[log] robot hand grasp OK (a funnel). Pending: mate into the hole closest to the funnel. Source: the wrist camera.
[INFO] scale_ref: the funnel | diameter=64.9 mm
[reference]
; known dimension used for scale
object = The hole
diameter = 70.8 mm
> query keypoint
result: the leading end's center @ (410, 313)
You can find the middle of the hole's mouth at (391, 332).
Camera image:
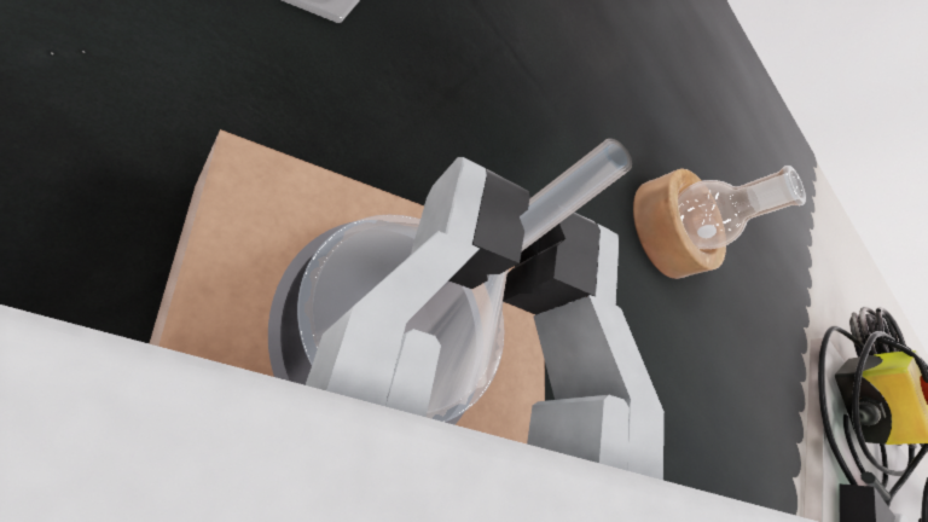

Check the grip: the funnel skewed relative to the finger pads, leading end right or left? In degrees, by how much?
0°
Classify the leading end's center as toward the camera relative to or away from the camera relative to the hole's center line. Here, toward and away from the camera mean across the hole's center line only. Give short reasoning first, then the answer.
Leading end at (410, 313), hole at (391, 332)
Gap along the axis ≈ 17.7 mm
Pushed straight in, it lands at (383, 322)
Its miss has a component of 5.3 px toward the camera
Scale that way ≈ 2.72 px/mm
Offset = 5.3 / 2.72 = 1.9 mm
So: Toward
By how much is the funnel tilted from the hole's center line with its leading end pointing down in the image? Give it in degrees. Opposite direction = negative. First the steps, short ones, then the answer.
Leading end at (410, 313)
50 mm back along its center line: (500, 244)
If it were straight, that would be at (529, 273)
The difference has a component of 36.2 px up in the image
At about 4.65 px/mm, that's 36.2 / 4.65 = 7.8 mm
Its tail end leans asin(7.8 / 50) = 9° that way, so its leading end points down in the image
So: 9
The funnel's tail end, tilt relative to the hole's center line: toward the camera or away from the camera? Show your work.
Leading end at (410, 313)
50 mm back along its center line: (500, 244)
If it were straight, that would be at (529, 273)
The difference has a component of 16.0 px toward the camera
At about 3.23 px/mm, that's 16.0 / 3.23 = 5.0 mm
Its tail end leans asin(5.0 / 50) = 6° that way, so its leading end points away from the camera
So: Toward
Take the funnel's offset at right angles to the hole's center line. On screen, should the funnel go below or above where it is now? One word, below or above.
below
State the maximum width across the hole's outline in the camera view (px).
219 px
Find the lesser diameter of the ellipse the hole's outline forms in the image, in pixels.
194 px
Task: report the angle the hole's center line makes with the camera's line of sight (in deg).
30°
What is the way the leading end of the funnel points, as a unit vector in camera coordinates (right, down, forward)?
[-0.47, 0.38, 0.80]
